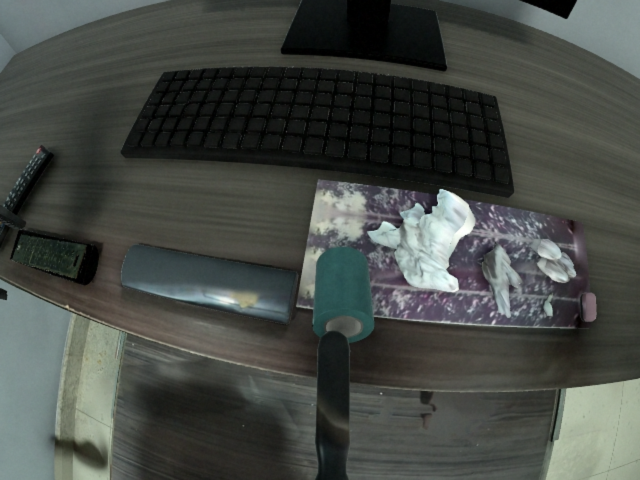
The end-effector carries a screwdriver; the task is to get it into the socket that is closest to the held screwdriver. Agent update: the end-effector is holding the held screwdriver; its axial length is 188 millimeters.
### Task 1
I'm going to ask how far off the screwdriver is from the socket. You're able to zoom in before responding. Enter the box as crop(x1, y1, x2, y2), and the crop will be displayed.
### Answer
crop(270, 300, 440, 470)
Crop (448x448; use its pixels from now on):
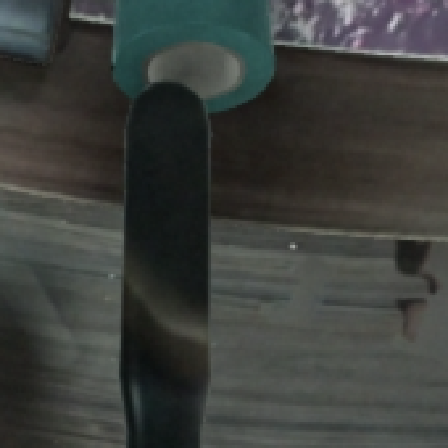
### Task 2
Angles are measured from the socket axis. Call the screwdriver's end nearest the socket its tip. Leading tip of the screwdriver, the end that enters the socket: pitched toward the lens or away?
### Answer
Toward the lens
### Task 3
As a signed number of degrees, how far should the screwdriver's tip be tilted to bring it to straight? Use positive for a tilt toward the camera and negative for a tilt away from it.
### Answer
-15.1°
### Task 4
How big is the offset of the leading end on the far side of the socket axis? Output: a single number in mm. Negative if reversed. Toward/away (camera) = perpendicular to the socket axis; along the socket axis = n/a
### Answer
-0.5
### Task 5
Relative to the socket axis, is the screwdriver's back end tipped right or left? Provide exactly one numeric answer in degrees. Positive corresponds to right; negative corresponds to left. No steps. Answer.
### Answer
-0.2
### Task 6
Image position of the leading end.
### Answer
[168, 83]
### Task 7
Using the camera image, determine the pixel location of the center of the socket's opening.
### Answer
[193, 72]
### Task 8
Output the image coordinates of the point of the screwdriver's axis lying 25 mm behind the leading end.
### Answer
[167, 193]
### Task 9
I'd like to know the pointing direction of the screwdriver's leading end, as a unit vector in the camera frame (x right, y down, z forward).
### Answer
[0.02, -0.82, 0.58]
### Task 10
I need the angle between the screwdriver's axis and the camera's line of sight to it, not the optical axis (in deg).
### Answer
71.2
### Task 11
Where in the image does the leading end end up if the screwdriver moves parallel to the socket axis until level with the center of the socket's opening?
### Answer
[168, 71]
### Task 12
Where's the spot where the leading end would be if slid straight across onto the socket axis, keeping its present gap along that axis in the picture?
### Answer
[193, 84]
